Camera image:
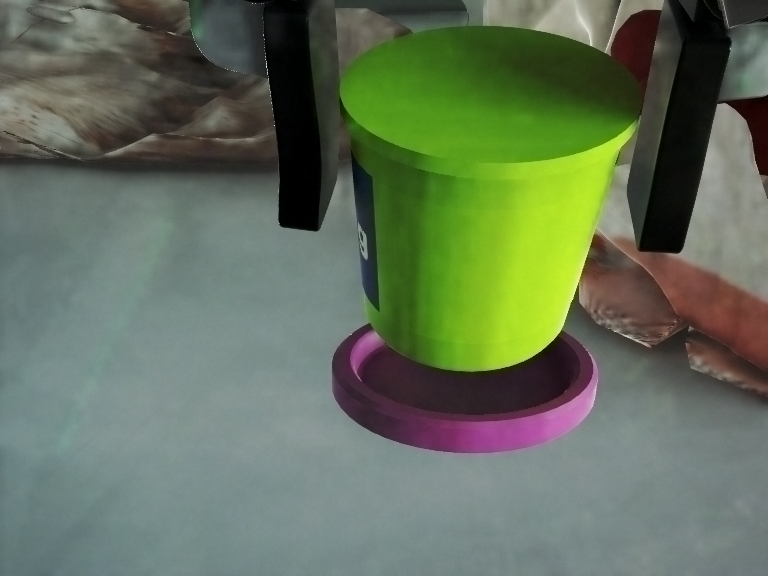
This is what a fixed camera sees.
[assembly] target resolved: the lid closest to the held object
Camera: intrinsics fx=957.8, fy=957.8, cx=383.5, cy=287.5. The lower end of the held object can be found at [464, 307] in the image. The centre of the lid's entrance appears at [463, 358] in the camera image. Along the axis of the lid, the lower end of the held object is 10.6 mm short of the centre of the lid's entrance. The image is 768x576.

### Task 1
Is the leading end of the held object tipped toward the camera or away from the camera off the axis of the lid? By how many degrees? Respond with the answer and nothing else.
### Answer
Away, 16°

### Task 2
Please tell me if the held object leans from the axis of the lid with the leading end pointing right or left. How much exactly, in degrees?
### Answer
Left, 1°

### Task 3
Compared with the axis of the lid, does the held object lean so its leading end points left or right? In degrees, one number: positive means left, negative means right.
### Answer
1

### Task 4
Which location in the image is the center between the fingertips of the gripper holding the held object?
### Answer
[479, 230]

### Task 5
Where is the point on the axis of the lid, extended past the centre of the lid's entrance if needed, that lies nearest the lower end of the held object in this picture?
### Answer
[466, 308]

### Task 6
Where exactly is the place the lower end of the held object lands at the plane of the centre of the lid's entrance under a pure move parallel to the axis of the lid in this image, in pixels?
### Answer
[462, 357]

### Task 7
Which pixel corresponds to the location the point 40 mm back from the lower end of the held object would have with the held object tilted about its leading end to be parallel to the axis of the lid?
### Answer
[473, 98]
